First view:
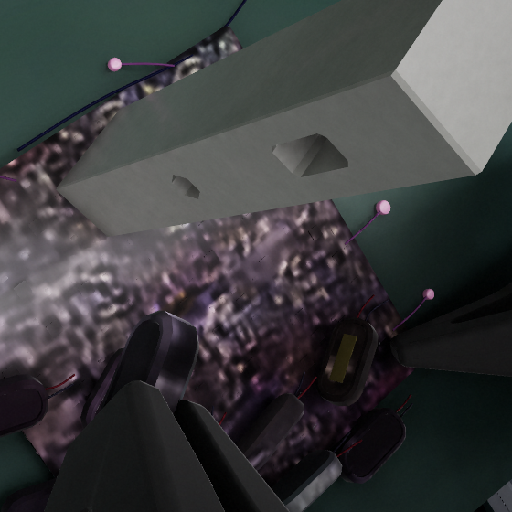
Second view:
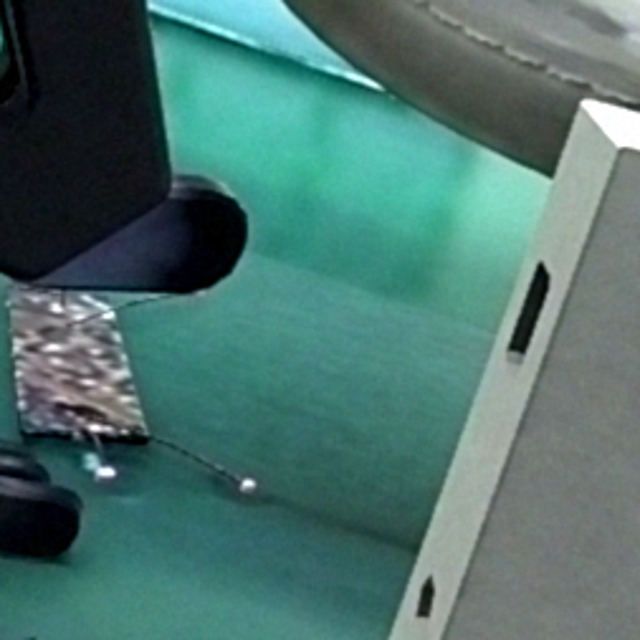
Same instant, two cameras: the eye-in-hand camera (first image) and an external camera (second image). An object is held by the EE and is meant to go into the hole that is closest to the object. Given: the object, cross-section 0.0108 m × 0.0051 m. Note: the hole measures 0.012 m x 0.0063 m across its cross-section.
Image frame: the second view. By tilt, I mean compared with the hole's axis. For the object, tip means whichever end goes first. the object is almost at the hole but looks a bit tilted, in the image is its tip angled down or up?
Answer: its tip is angled up.
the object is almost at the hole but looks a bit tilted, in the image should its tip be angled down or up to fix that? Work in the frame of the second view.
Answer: its tip should be angled down.
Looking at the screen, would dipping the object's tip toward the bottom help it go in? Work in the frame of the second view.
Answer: Yes
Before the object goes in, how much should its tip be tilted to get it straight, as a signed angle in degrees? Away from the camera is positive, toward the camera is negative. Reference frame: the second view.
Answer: -14°
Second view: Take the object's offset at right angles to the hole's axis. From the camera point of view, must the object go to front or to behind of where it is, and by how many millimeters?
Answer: To front, 2.5 mm
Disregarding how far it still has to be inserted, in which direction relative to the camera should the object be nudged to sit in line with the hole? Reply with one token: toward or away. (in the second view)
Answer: toward
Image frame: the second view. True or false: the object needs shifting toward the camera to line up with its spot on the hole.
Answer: True
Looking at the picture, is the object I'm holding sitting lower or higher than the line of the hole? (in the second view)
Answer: higher
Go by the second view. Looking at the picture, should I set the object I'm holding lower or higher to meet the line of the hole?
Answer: lower
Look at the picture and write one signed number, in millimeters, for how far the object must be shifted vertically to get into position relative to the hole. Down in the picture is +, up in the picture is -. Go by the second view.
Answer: +2.2 mm
